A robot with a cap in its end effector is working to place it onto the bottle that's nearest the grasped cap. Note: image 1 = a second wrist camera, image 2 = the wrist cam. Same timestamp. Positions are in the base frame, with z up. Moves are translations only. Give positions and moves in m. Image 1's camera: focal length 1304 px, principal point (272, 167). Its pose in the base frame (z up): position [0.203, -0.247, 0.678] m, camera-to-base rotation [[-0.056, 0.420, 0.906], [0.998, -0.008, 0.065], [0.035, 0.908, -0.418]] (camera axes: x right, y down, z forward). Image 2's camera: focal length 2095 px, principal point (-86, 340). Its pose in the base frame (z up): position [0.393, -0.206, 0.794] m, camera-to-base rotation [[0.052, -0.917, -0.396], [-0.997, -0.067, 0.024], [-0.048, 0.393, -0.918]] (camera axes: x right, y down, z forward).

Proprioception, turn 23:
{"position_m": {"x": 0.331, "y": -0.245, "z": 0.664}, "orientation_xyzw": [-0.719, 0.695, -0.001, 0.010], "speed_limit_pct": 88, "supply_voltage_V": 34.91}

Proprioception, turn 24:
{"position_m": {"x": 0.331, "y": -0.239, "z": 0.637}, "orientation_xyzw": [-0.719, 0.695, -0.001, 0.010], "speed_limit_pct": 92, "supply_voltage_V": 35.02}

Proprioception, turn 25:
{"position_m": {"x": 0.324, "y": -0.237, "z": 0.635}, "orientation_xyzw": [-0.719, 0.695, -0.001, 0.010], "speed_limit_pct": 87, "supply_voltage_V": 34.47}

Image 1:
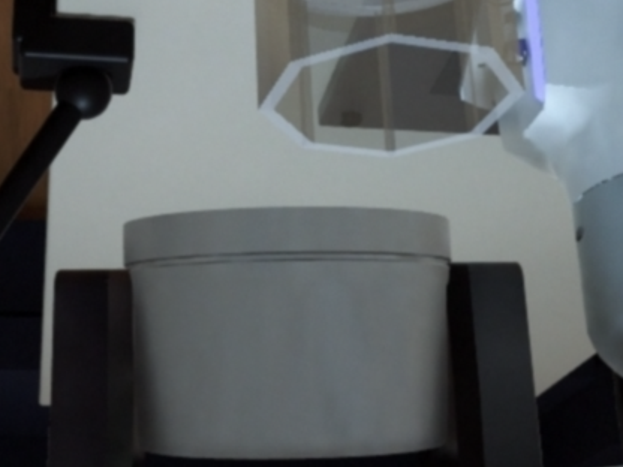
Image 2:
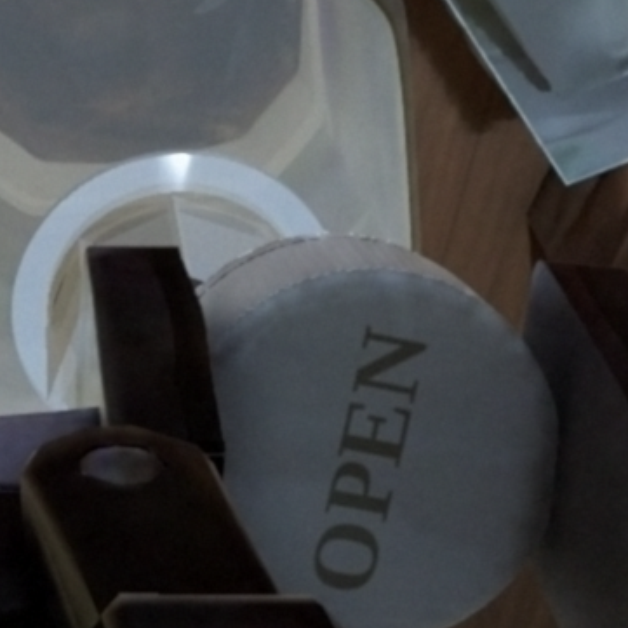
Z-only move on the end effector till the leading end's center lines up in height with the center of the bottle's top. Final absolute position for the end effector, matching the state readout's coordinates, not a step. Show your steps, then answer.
Now at {"x": 0.324, "y": -0.237, "z": 0.635}
Move by {"x": 0.000, "y": 0.000, "z": -0.011}
x: 0.324 + 0.000 = 0.324
y: -0.237 + 0.000 = -0.237
z: 0.635 - 0.011 = 0.624
Answer: {"x": 0.324, "y": -0.237, "z": 0.624}
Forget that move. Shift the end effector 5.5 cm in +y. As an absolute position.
{"x": 0.324, "y": -0.182, "z": 0.635}
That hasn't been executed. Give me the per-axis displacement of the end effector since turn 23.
{"x": -0.007, "y": 0.008, "z": -0.029}
